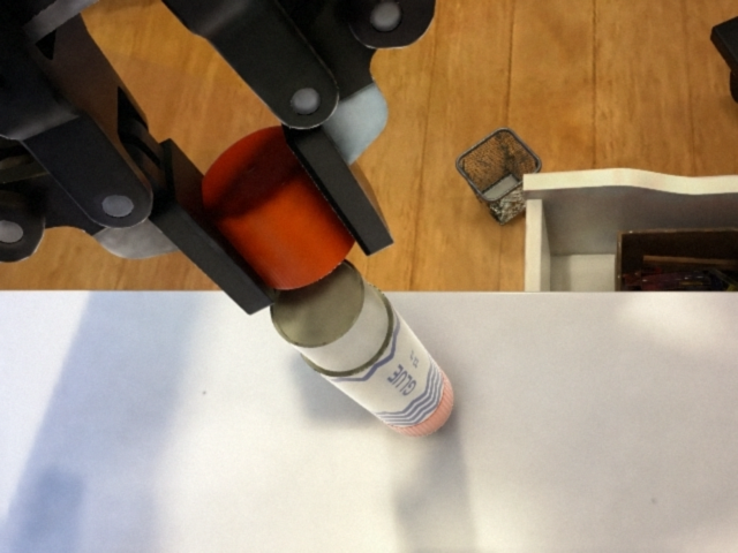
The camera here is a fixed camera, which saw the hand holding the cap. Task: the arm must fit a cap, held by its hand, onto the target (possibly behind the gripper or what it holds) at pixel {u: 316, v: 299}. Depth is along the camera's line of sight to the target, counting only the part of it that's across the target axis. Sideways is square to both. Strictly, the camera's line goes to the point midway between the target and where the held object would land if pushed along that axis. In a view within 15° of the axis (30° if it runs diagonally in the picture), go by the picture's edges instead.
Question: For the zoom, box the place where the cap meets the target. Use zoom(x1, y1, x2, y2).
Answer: zoom(180, 110, 490, 420)
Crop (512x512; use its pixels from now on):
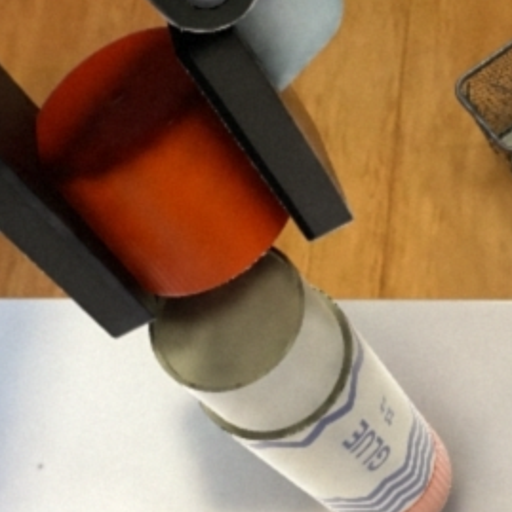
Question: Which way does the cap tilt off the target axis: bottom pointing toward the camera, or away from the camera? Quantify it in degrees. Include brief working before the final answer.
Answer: If it were straight, the cap would be seen about 35° from end-on
It's seen about 52° from end-on
Its rear end leans 52 - 35 = 17° away from the camera, so its bottom points toward the camera
Answer: 17 degrees toward
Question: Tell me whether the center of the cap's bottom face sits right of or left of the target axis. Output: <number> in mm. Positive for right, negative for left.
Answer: 7.3
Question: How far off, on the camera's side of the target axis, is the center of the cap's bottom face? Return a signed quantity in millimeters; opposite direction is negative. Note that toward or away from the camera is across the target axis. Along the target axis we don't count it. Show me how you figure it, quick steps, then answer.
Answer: Bottom at [210, 219], target at [225, 312]
Gap along the axis ≈ 6.7 mm
Pushed straight on, it lands at [227, 239]
Its miss has a component of 52.3 px away from the camera
Scale that way ≈ 5.94 px/mm
Offset = 52.3 / 5.94 = 8.8 mm
Answer: -8.8
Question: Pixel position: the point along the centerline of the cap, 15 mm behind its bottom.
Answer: [154, 146]
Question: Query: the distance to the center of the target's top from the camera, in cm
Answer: 16.2 cm
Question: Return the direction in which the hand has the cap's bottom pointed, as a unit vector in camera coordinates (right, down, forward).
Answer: [0.43, 0.60, 0.68]
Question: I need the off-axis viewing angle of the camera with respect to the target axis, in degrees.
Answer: 31
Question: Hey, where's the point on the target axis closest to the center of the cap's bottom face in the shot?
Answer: [207, 294]
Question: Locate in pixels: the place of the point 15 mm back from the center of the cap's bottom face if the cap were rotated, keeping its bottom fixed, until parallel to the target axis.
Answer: [166, 168]
